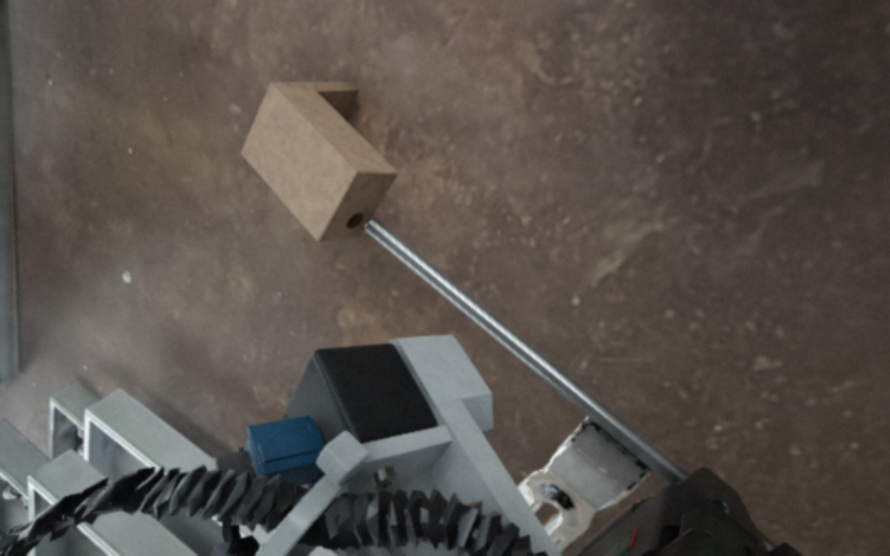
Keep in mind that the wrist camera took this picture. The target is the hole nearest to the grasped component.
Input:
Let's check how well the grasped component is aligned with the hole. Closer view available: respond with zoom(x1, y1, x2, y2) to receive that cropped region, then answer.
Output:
zoom(310, 160, 450, 300)
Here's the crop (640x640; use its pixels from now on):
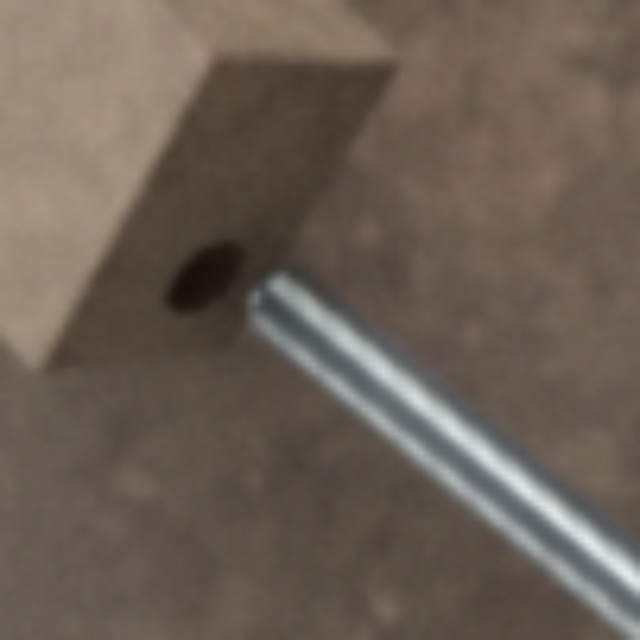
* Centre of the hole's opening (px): (206, 277)
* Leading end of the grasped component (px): (268, 289)
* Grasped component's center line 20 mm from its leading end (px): (427, 419)
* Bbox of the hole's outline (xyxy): [166, 240, 245, 314]
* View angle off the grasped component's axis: 66°
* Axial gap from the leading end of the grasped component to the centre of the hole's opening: 3 mm
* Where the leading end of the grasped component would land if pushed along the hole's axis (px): (247, 267)
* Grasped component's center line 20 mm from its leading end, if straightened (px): (404, 435)
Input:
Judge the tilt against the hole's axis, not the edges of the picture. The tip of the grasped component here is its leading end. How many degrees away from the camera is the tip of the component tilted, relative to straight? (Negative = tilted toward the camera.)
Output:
-4°
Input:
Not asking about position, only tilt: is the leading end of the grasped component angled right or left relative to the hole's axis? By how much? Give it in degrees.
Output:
7° left
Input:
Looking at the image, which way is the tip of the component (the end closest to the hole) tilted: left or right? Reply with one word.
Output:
left
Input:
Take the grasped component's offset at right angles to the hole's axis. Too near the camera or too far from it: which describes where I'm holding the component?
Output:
Too far from it.
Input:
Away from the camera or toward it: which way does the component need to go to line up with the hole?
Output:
toward
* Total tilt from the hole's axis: 8°
